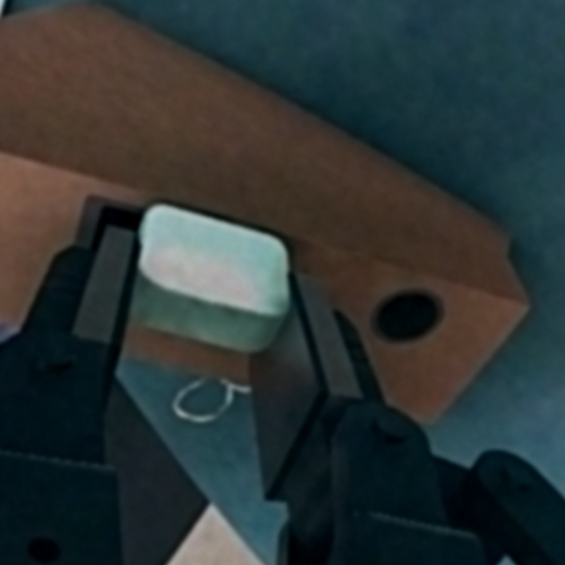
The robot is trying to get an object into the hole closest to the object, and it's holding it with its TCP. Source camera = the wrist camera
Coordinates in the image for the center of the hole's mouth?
x=170, y=252
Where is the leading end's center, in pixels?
x=210, y=240
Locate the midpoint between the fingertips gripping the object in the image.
x=199, y=316
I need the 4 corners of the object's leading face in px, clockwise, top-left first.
x=150, y=201, x=284, y=239, x=266, y=277, x=138, y=242
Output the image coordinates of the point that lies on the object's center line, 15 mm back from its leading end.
x=207, y=292
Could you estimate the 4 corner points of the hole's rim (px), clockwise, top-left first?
x=102, y=203, x=257, y=247, x=232, y=297, x=87, y=258
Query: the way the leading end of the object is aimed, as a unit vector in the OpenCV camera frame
[0.07, -0.57, 0.82]
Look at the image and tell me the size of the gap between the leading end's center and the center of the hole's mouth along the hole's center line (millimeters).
3.6 mm
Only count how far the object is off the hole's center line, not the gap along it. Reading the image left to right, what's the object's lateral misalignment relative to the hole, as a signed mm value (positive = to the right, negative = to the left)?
+7.5 mm
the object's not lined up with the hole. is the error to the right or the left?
to the right
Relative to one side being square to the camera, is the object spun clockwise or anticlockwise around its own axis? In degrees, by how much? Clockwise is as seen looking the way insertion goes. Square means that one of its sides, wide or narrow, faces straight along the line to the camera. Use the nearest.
Clockwise, 14 degrees
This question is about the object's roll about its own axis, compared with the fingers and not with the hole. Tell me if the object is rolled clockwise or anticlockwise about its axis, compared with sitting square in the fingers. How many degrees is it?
Clockwise, 1 degree
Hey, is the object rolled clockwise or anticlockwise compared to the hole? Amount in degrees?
Anticlockwise, 1 degree
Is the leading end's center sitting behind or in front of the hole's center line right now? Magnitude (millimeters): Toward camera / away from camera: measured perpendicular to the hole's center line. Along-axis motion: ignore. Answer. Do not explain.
In front, 6.3 mm
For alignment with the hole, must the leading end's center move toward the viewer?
No
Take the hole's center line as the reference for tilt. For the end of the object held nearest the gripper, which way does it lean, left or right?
left
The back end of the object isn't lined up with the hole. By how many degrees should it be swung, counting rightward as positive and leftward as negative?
+2°
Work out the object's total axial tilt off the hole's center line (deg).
2 degrees
